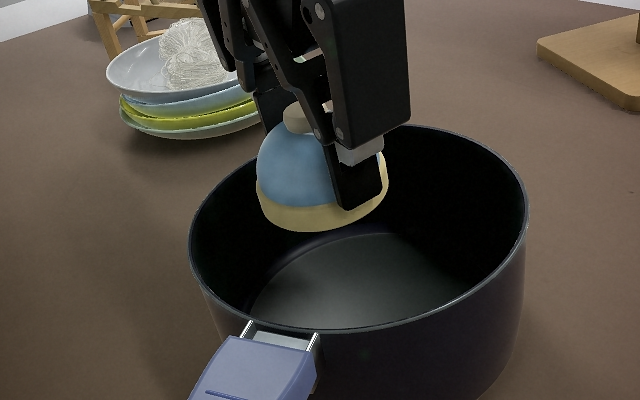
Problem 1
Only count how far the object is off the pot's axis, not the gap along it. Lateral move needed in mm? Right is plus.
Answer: 12.3 mm

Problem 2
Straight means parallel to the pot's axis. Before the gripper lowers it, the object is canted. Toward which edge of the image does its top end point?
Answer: Left

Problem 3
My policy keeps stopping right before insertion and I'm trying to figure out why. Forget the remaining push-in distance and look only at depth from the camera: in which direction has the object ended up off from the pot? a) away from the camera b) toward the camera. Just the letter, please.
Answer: a

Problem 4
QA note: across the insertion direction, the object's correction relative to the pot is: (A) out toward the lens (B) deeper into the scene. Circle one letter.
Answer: A

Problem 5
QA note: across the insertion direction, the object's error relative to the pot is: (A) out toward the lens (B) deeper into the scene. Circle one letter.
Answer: B
